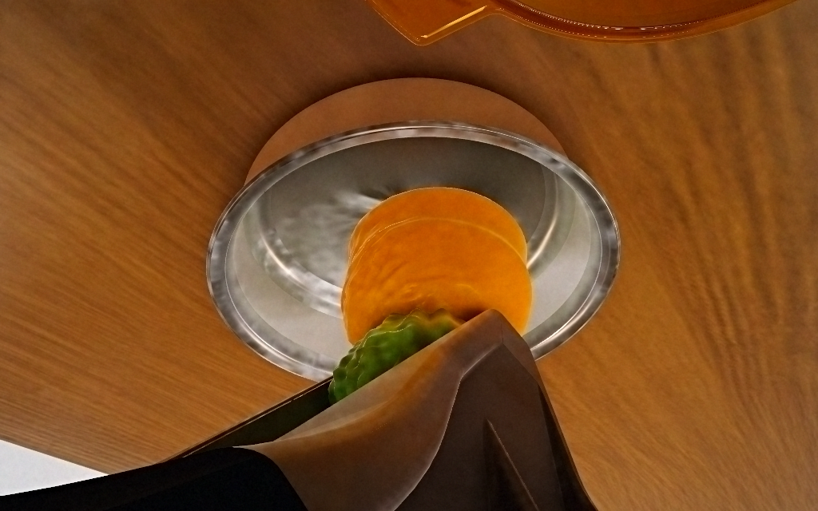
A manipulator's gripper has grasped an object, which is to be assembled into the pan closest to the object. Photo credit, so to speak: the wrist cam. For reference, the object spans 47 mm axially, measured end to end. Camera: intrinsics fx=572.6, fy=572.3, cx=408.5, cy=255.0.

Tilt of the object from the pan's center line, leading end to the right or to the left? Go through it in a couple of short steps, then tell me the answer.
Leading end at [436, 256]
20 mm back along its center line: [437, 328]
If it were straight, that would be at [445, 334]
The difference has a component of 8.4 px to the left
At about 5.3 px/mm, that's 8.4 / 5.3 = 1.6 mm
Its back end leans asin(1.6 / 20) = 5° that way, so its leading end points to the right
Final answer: right
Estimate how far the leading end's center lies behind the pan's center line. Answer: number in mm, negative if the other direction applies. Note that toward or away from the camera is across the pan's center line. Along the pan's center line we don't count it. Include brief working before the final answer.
Leading end at [436, 256], pan at [415, 293]
Gap along the axis ≈ 3.8 mm
Pushed straight in, it lands at [435, 243]
Its miss has a component of 47.8 px toward the viewer
Scale that way ≈ 2.85 px/mm
Offset = 47.8 / 2.85 = 16.8 mm
Final answer: -16.8
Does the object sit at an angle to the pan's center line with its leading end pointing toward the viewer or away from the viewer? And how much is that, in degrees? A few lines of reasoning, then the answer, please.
If it were straight, the object would be seen about 48° from end-on
It's seen about 43° from end-on
Its back end leans 48 - 43 = 5° toward the viewer, so its leading end points away from the viewer
Final answer: 5° away
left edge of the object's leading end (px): [349, 260]
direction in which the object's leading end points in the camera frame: [0.03, -0.68, 0.74]
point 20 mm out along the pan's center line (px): [421, 366]
